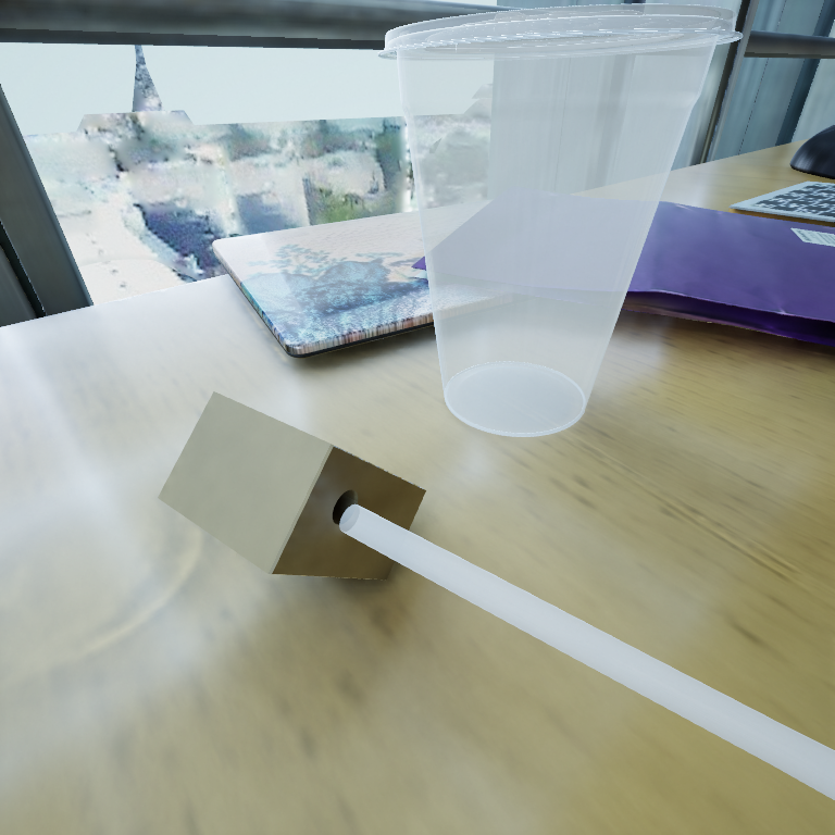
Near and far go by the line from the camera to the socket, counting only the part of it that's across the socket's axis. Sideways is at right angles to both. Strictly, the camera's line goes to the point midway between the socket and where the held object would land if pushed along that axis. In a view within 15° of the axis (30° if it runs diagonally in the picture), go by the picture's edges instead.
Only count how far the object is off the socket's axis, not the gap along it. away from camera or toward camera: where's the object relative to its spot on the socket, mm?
away from camera, 2.8 mm
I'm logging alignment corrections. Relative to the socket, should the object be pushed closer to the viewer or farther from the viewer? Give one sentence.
It should be pushed closer to the viewer.
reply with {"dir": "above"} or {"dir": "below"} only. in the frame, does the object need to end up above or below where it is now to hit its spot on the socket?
{"dir": "above"}
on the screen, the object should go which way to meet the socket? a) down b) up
b
